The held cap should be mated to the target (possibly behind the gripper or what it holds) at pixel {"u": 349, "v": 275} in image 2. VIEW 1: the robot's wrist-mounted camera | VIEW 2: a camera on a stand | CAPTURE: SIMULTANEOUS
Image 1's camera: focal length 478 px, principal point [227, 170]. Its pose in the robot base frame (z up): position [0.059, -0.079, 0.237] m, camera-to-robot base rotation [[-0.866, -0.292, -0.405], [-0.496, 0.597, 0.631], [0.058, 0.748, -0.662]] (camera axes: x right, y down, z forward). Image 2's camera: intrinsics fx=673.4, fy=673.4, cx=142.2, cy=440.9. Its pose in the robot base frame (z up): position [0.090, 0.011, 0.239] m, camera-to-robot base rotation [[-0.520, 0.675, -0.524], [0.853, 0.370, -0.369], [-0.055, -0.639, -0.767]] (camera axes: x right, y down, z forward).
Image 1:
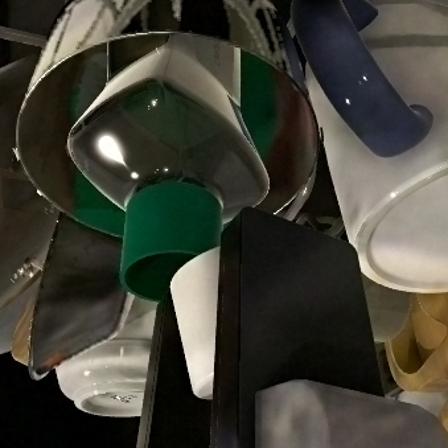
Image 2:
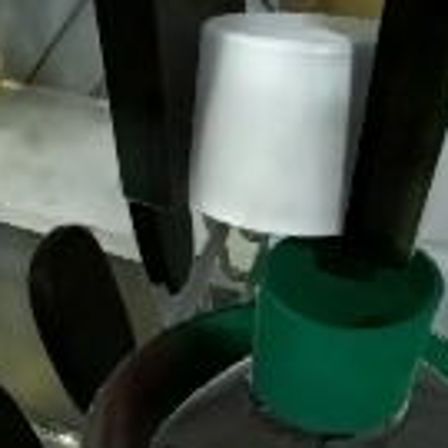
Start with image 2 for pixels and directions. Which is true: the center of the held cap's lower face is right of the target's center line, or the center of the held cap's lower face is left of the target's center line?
Left
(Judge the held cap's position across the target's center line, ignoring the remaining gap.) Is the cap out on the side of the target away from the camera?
Yes
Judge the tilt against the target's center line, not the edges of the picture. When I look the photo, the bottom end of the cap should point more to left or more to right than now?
right
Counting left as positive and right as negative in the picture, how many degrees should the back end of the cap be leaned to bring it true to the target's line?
2.1°
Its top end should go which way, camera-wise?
Toward the camera.
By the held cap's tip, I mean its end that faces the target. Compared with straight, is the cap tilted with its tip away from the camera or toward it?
It's tilted with its tip toward the camera.
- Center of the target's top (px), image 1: [173, 278]
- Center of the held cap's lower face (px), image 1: [234, 271]
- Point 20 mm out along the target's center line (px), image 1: [171, 388]
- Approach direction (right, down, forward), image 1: [-0.06, -0.75, 0.66]
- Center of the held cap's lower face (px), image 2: [283, 200]
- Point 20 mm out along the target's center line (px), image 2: [389, 90]
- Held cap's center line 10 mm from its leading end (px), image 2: [298, 110]
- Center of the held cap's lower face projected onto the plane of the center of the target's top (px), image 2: [281, 220]
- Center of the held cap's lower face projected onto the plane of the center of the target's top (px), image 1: [233, 258]
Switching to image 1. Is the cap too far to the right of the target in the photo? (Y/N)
Y
